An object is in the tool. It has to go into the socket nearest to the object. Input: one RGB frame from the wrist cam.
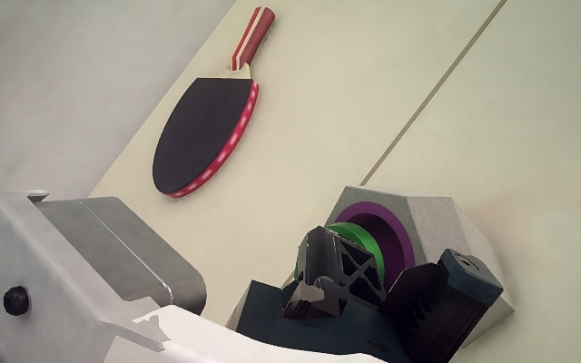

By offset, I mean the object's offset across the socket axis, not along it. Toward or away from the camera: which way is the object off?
Away from the camera
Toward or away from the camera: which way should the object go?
Toward the camera
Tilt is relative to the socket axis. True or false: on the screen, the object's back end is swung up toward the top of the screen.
True
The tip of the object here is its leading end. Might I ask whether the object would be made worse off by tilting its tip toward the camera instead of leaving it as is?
No
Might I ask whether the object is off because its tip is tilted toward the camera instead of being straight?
No
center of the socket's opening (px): (366, 260)
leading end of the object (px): (343, 268)
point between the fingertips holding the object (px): (317, 256)
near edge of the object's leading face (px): (384, 264)
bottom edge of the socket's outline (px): (374, 309)
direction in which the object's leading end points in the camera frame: [0.67, 0.12, 0.74]
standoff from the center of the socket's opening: 9.7 mm
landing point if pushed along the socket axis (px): (359, 266)
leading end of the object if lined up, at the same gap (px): (351, 262)
